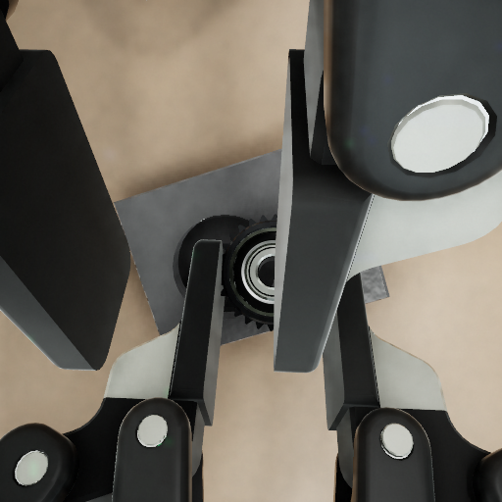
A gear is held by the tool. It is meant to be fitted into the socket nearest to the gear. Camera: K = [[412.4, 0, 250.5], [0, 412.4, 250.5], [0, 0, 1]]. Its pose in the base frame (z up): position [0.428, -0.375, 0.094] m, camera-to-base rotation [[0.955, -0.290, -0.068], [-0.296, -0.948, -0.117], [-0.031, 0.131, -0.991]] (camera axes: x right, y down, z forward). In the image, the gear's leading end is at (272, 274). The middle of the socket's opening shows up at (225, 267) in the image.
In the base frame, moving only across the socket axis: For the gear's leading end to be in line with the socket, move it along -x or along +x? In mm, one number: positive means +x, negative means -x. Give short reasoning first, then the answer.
Move right ≈ -13.3 mm, along [0.96, -0.30, 0.00]
Move down in the image ≈ -0.9 mm, along [-0.30, -0.96, 0.00]
x: -13.3 × 0.96 + -0.9 × -0.3 = -12.5 mm
Final answer: -12.5
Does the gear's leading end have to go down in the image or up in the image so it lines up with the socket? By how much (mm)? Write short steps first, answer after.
Leading end at (272, 274), socket at (225, 267)
Gap along the axis ≈ 4.7 mm
Pushed straight in, it lands at (271, 271)
Its miss has a component of 3.2 px down in the image
Scale that way ≈ 3.47 px/mm
Offset = 3.2 / 3.47 = 0.9 mm
Final answer: up, 0.9 mm
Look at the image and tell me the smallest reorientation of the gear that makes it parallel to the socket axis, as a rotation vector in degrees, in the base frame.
[14, -4, 0]
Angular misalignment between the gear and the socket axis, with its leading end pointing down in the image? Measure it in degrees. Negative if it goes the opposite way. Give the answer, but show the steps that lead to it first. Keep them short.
Leading end at (272, 274)
10 mm back along its center line: (273, 272)
If it were straight, that would be at (273, 282)
The difference has a component of 9.7 px up in the image
At about 3.96 px/mm, that's 9.7 / 3.96 = 2.4 mm
Its tail end leans asin(2.4 / 10) = 14° that way, so its leading end points down in the image
Final answer: 14
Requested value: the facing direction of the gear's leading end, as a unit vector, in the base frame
[-0.07, -0.23, -0.97]
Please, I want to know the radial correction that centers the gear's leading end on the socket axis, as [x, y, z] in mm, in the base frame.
[-12.4, 4.8, 0.0]
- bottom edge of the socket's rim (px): (225, 319)
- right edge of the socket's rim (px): (278, 268)
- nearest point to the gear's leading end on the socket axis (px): (223, 270)
